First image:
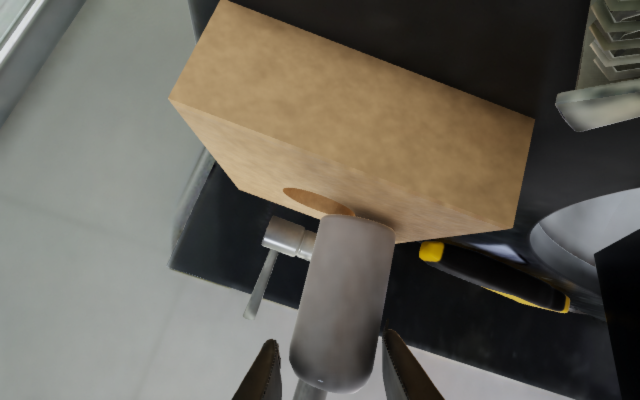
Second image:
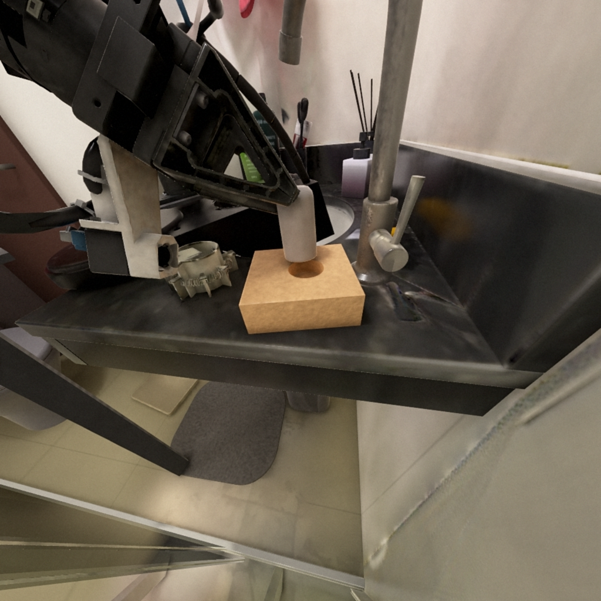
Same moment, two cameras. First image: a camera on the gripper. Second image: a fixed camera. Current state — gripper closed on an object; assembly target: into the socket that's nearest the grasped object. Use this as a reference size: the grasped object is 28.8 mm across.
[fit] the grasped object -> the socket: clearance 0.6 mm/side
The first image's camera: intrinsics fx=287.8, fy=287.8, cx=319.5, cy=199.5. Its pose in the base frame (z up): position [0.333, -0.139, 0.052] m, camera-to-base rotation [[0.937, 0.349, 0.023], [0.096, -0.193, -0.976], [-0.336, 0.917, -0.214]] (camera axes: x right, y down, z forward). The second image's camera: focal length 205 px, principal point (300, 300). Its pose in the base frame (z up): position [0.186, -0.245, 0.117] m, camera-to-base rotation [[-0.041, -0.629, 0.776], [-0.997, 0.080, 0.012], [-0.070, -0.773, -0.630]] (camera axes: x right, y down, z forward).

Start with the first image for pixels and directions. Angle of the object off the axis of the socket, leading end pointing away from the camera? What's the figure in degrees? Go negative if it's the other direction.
1
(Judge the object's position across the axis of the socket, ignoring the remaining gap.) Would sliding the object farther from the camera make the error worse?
No
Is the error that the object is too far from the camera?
No
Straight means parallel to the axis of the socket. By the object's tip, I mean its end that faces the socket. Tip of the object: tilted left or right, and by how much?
Left by 6°
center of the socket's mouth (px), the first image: (318, 203)
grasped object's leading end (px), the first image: (358, 224)
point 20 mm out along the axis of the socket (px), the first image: (300, 252)
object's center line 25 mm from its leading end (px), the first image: (344, 291)
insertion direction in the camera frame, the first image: [0.34, -0.92, 0.21]
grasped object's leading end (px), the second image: (301, 256)
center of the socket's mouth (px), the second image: (305, 268)
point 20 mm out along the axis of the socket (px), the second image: (304, 245)
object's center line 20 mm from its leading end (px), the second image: (298, 233)
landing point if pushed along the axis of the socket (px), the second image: (301, 259)
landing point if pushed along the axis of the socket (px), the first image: (360, 217)
